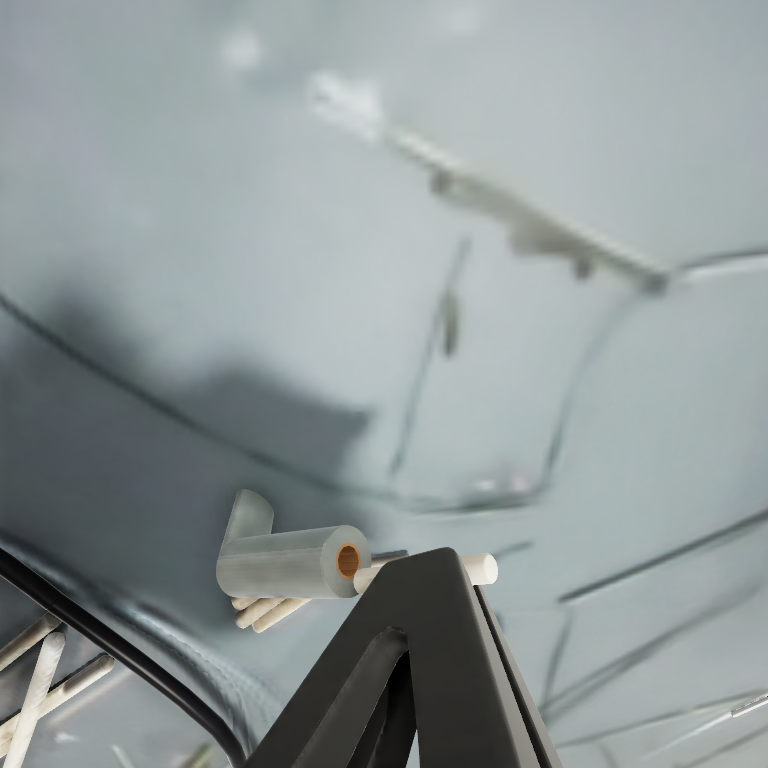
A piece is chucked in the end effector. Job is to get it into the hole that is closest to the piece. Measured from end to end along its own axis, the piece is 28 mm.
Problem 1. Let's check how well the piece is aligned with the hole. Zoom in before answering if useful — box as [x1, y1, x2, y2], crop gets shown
[270, 460, 510, 700]
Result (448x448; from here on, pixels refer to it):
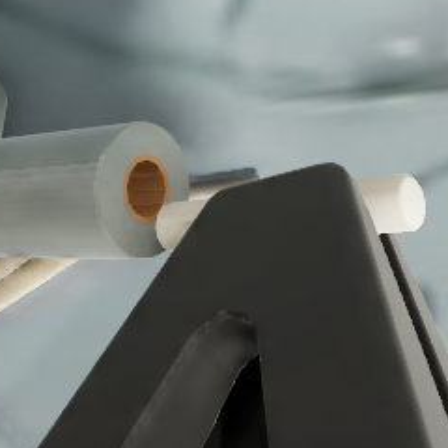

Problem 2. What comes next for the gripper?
Tilt the piece's tail end 3° down in the image and 3° towards the camera, pivoting on its leading end. Shift the piece 3.8 mm up in the image. Then guide it straight in.
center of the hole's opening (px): x=146, y=188
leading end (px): x=167, y=227
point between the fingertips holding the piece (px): x=297, y=197
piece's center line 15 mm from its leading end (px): x=288, y=214
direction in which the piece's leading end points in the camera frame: [-0.78, 0.31, 0.54]
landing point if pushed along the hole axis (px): x=147, y=227
